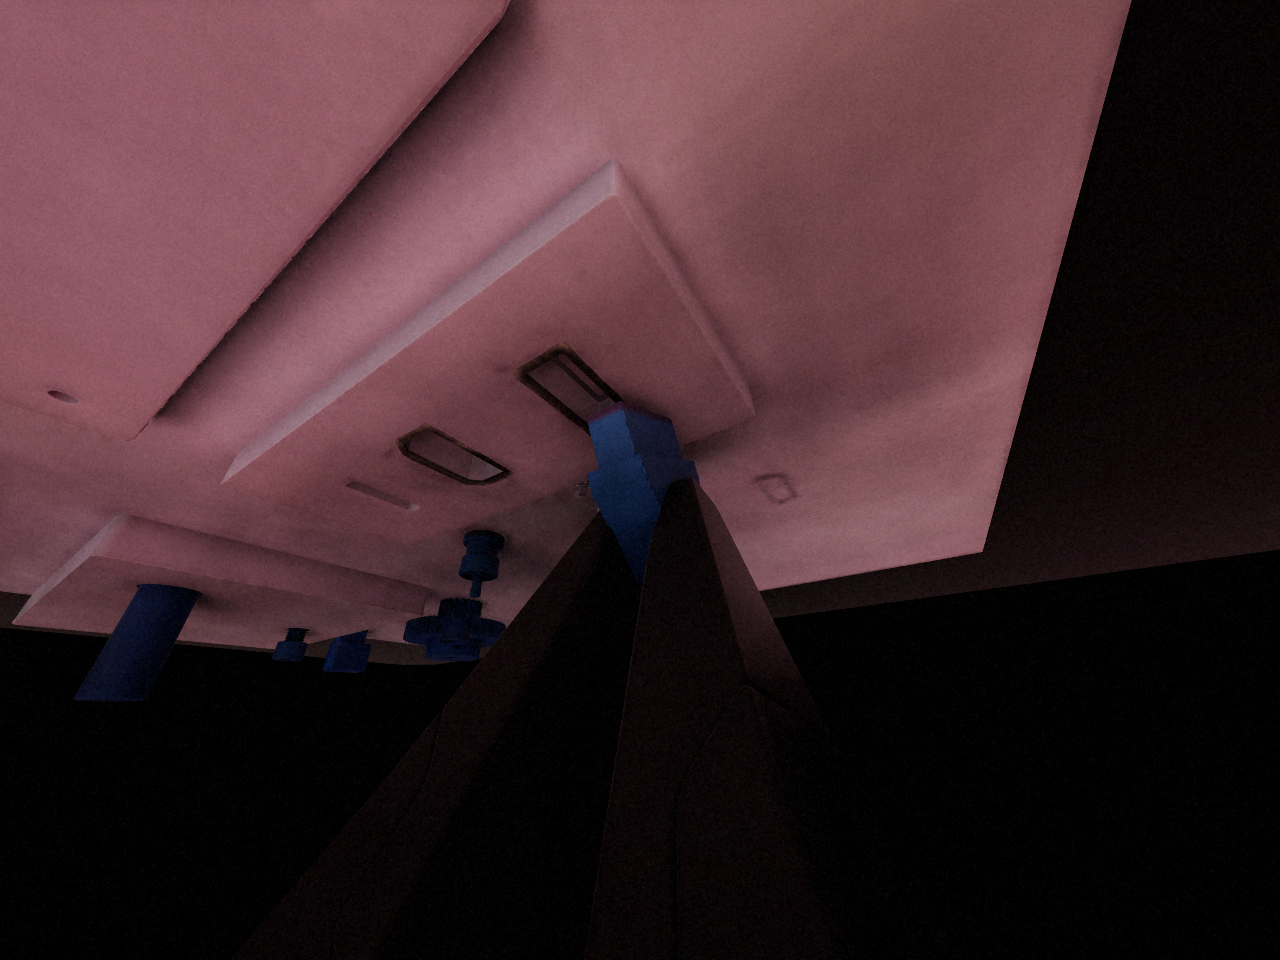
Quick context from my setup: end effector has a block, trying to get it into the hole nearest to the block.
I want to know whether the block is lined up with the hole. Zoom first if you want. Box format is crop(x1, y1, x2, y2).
crop(390, 240, 740, 590)
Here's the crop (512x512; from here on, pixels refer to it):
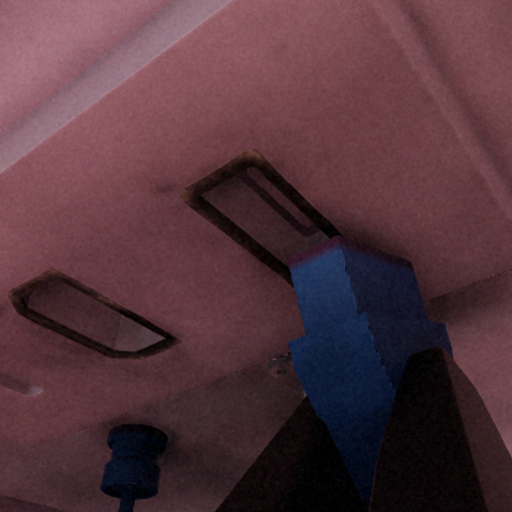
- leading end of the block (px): (354, 260)
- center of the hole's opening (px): (281, 232)
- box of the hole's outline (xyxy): [195, 164, 355, 284]
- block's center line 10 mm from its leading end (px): (377, 342)
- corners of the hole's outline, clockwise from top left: (195, 197), (253, 164), (355, 262), (303, 284)
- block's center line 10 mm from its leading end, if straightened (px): (357, 333)
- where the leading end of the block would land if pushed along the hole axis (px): (353, 211)
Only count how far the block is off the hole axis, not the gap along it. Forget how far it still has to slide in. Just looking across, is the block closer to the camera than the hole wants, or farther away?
closer
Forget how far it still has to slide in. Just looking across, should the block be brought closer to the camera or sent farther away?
farther away
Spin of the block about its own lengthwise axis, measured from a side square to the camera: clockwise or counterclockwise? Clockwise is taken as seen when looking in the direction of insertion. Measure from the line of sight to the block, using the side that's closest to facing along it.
counterclockwise
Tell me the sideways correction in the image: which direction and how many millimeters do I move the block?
Left, 8.9 mm
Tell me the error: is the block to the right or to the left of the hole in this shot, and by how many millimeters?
To the right, 8.9 millimeters
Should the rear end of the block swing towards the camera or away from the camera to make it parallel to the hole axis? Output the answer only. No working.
towards
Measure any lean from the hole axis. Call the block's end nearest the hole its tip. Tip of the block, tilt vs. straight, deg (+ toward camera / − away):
20°
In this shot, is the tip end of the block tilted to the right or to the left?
It's tilted to the left.
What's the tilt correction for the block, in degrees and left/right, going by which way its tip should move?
15° right
